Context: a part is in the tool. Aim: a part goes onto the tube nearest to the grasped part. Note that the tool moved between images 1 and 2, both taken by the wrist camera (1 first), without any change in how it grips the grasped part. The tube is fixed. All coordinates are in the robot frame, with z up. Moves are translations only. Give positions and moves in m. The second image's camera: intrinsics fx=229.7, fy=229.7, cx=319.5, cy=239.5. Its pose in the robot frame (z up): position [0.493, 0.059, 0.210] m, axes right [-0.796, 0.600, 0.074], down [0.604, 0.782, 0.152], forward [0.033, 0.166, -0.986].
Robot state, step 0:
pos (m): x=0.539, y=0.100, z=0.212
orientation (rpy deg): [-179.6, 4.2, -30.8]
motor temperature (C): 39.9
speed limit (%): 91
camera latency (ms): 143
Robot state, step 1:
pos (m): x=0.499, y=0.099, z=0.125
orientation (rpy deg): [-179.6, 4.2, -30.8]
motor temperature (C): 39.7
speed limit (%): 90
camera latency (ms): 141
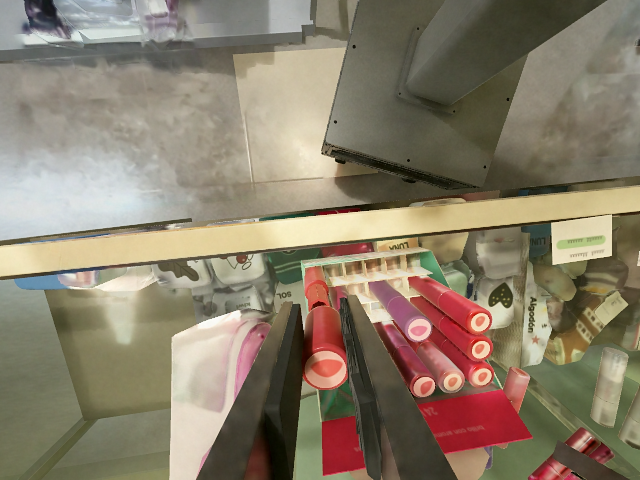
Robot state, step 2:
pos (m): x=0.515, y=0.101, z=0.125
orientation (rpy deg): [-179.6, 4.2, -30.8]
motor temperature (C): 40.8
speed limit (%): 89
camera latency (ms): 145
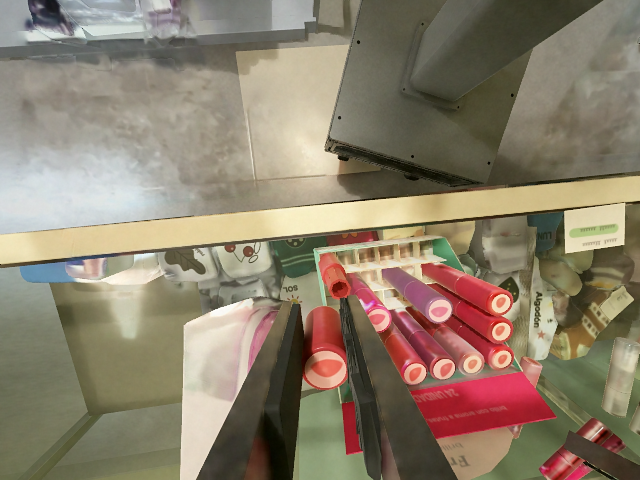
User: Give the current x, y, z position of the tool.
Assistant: x=0.515, y=0.101, z=0.125
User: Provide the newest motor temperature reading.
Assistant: 40.8 C
